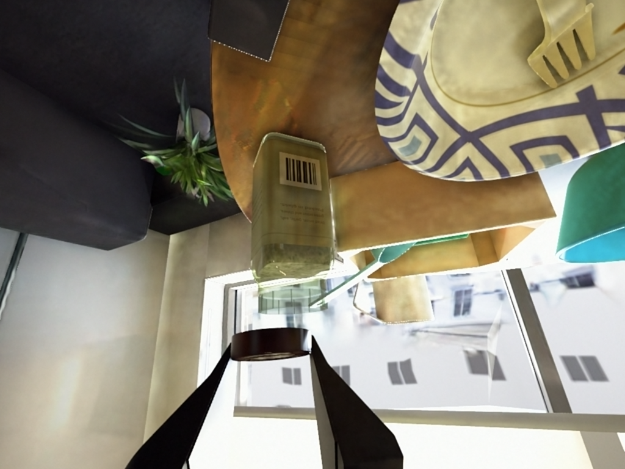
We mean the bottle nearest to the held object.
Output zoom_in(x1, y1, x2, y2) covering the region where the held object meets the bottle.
zoom_in(180, 240, 380, 440)
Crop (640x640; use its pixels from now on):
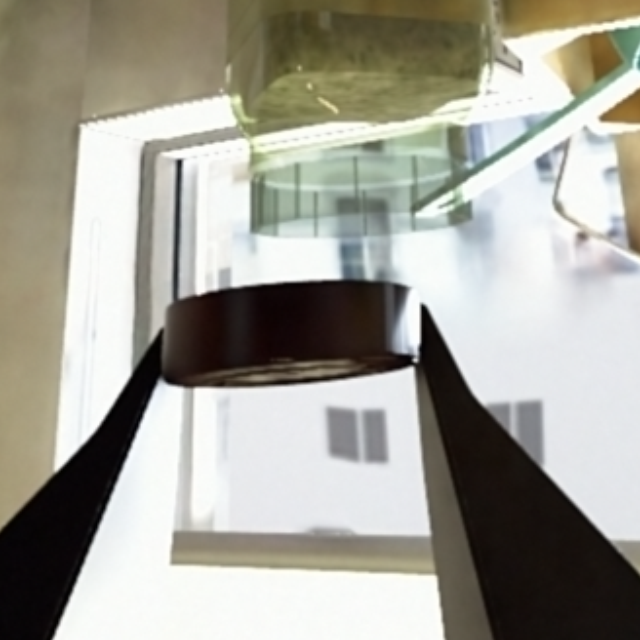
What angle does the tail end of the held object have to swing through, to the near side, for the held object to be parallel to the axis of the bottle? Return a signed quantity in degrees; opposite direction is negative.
-7
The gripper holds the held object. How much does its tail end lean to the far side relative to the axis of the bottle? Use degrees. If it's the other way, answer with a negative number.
-7
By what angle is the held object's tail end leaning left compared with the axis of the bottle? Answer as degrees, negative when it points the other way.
-1
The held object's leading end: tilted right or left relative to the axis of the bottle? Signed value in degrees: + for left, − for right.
+1
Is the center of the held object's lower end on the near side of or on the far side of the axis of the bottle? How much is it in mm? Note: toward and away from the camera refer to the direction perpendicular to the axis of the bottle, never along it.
Hard to tell from this view: probably between 8.0 mm to the far side and 21.0 mm to the far side. A closer look or another angle would help.
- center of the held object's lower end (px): x=294, y=302
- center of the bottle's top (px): x=361, y=226
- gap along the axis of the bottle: 11.5 mm
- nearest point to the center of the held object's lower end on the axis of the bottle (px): x=364, y=296
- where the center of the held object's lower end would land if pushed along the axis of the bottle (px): x=293, y=236
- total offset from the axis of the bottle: 16.4 mm
